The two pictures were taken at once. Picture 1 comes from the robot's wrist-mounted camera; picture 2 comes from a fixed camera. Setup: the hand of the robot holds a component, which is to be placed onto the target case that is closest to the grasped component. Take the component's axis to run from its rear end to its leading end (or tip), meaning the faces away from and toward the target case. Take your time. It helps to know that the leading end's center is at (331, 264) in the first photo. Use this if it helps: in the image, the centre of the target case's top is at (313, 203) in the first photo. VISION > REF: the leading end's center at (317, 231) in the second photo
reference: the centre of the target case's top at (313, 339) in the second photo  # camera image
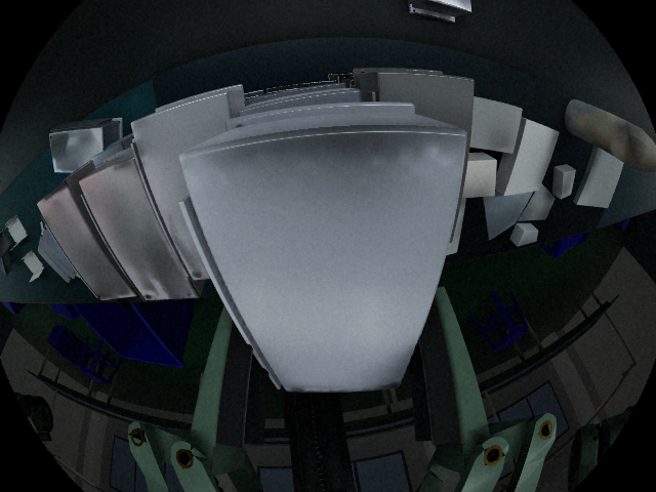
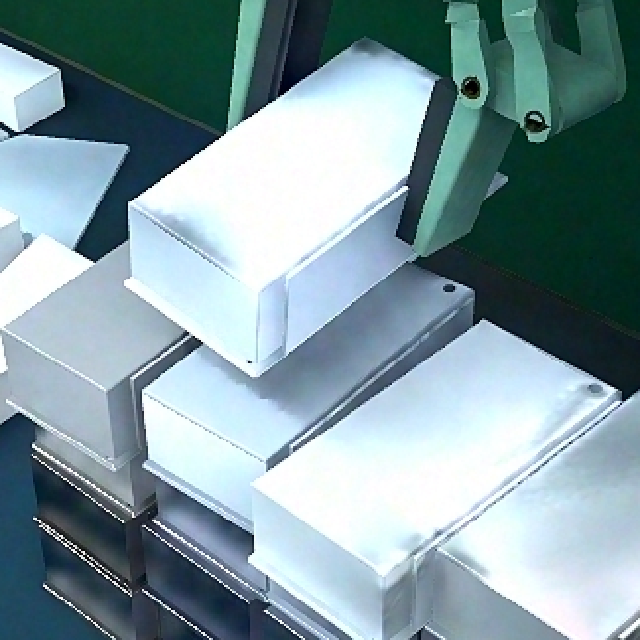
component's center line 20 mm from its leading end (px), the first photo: (331, 306)
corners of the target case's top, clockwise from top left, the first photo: (229, 112), (361, 88), (370, 268), (283, 283)
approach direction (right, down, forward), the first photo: [-0.12, -0.62, 0.78]
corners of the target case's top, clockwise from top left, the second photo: (139, 388), (346, 231), (484, 291), (274, 465)
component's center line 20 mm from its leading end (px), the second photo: (321, 181)
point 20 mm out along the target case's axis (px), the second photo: (312, 289)
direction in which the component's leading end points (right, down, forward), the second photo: [0.12, 0.61, 0.78]
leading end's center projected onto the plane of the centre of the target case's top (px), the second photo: (318, 325)
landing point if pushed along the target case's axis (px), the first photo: (321, 214)

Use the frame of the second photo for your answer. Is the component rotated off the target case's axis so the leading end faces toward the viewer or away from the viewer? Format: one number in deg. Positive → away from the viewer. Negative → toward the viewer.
8

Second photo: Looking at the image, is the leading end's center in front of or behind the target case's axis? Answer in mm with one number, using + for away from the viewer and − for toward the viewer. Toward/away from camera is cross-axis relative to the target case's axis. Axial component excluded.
7.1

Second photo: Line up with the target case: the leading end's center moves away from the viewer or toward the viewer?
toward

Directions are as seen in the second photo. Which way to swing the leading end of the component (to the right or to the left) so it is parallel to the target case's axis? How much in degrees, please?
3° right

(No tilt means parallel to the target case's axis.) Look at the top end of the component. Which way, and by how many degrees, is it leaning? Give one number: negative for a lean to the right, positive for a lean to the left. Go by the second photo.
-3°

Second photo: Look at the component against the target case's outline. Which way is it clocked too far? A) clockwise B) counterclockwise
A

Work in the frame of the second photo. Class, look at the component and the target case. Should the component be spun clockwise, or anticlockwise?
anticlockwise
